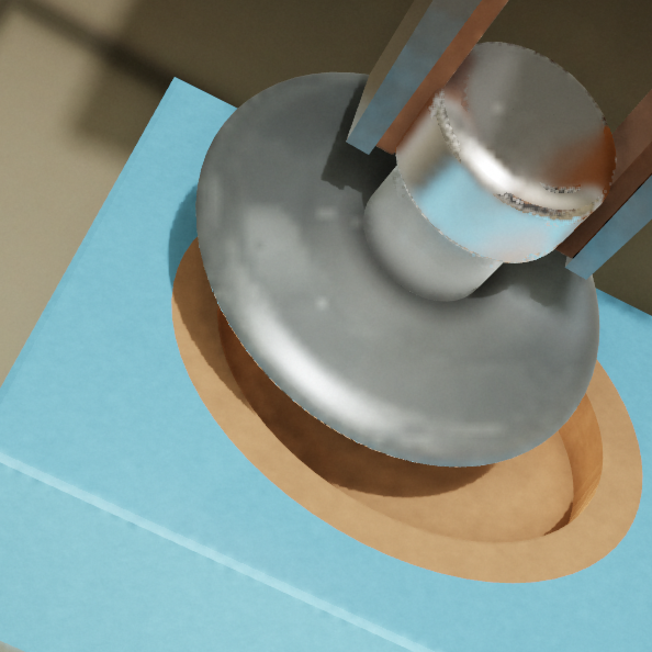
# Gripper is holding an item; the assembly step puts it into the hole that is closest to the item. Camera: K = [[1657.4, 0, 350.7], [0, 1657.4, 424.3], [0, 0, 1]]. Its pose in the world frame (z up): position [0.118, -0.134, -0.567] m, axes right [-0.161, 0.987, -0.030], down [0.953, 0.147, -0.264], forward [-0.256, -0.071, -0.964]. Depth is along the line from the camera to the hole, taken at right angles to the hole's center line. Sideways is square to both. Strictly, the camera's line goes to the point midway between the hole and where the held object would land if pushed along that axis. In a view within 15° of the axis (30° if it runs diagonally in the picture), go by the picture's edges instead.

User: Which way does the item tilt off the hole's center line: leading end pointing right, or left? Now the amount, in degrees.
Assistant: left, 8 deg
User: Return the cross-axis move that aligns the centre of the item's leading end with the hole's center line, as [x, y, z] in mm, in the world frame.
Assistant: [-1.1, 11.4, -6.1]
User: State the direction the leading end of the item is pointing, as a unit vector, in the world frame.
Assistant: [0.28, -0.43, -0.86]
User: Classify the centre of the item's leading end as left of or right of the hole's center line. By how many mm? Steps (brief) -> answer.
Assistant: Leading end at [404, 264], hole at [416, 374]
Gap along the axis ≈ 21.6 mm
Pushed straight in, it lands at [346, 360]
Its miss has a component of 67.1 px left
Scale that way ≈ 6.06 px/mm
Offset = 67.1 / 6.06 = 11.1 mm
Final answer: left, 11.1 mm
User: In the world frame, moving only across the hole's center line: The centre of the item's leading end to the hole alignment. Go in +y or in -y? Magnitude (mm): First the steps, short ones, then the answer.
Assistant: Move right ≈ 11.1 mm, along [0.37, 0.92, -0.17]
Move away from the camera ≈ 6.8 mm, along [-0.76, 0.19, -0.63]
y: 11.1 × 0.92 + 6.8 × 0.19 = 11.5 mm
Final answer: +y, 11.5 mm
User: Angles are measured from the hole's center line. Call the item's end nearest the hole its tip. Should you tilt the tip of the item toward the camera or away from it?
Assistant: toward
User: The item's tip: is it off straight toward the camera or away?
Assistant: Away, by 14°.
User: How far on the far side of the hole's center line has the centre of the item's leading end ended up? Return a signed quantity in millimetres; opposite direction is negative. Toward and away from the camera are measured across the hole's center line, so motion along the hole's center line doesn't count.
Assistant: -6.8
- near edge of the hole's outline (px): [346, 494]
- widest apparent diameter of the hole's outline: 426 px
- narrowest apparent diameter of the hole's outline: 251 px
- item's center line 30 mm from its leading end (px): [503, 155]
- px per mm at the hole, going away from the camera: 3.5
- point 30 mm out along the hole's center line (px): [501, 242]
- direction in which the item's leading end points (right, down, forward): [-0.44, 0.43, 0.79]
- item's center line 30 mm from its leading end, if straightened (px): [495, 113]
